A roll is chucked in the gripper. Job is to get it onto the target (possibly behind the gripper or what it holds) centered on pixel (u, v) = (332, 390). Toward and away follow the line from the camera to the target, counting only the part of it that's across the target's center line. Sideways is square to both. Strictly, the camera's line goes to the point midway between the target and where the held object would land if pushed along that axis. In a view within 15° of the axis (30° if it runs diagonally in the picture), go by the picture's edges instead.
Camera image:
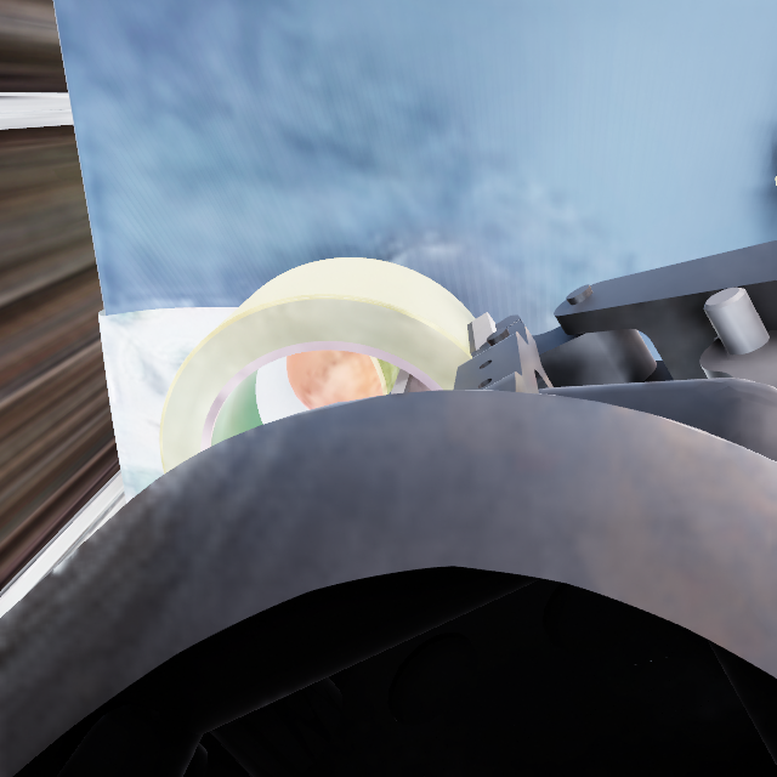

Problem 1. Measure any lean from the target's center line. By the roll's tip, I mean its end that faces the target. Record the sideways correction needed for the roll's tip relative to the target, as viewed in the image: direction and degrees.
Right, 3°

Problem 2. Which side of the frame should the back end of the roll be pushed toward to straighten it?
Left

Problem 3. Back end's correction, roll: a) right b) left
b

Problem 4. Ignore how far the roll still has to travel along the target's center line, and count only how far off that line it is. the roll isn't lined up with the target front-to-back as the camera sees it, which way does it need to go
back, away from the camera

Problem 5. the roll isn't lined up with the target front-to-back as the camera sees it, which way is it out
forward, toward the camera

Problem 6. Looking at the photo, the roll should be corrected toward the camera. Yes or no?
No

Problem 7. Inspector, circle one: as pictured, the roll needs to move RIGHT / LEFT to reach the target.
Left

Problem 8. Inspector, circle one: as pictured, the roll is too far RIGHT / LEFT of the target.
Right

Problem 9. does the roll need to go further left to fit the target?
yes

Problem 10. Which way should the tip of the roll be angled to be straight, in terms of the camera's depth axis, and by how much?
Toward the camera, 4°
